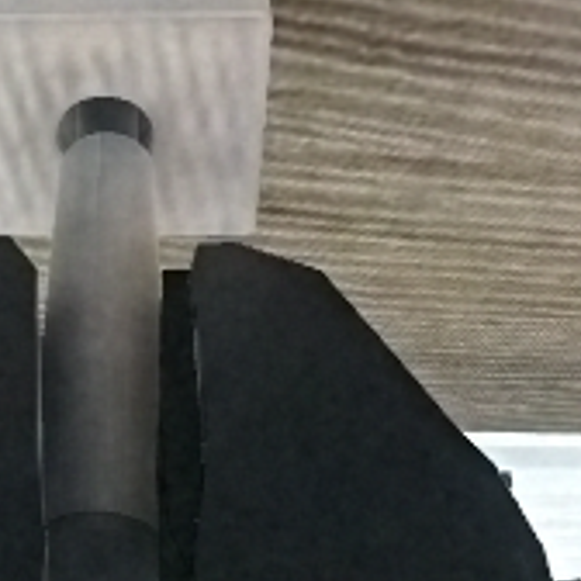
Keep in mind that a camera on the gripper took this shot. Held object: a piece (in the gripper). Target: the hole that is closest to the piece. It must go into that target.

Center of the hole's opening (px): x=105, y=137
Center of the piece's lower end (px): x=106, y=171
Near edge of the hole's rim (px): x=107, y=99
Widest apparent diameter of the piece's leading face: 96 px
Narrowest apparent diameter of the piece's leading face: 81 px
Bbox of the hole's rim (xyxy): [57, 99, 153, 172]
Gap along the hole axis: 5.4 mm
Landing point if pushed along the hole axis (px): x=108, y=135

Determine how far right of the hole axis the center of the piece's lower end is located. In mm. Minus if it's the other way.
+0.3

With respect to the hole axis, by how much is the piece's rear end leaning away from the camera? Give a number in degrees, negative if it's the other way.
-10

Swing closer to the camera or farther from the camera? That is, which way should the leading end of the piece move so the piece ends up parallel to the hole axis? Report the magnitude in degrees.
Closer, 10 degrees
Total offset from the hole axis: 0.4 mm
